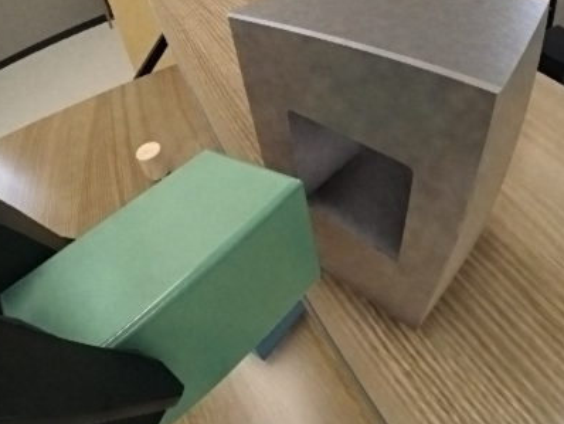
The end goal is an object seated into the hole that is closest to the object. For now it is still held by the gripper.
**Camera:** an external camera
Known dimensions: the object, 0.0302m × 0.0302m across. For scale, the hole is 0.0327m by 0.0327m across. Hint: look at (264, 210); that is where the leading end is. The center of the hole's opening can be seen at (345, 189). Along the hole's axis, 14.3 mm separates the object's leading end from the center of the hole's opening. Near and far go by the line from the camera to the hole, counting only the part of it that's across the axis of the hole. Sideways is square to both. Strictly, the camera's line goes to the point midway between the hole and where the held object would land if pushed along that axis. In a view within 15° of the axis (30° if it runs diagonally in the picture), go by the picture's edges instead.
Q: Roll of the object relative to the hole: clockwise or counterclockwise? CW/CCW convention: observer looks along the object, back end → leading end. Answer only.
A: Counterclockwise

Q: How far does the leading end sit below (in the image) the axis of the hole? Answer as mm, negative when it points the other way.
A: -8.7

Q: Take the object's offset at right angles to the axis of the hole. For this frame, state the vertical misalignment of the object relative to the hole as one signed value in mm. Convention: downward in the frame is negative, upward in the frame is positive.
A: +8.7 mm

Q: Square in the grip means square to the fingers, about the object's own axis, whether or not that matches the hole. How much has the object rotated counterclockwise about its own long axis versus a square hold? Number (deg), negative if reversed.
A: -0.3

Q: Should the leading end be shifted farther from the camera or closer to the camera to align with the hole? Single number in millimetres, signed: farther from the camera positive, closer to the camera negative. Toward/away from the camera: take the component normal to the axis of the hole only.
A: -10.6

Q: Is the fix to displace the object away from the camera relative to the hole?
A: No

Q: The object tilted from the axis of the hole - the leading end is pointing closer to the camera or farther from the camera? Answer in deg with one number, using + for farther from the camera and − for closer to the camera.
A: 8.9

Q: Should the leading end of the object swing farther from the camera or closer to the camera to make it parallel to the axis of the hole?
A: Closer

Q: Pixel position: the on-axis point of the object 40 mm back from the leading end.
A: (133, 323)

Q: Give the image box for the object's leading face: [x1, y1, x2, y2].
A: [207, 145, 323, 273]

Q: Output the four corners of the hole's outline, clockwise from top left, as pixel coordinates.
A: (285, 107), (414, 168), (397, 262), (302, 201)

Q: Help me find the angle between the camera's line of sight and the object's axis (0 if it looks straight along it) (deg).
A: 62.8°

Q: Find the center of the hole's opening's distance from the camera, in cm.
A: 8.1 cm

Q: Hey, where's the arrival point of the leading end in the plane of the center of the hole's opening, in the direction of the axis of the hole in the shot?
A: (305, 176)
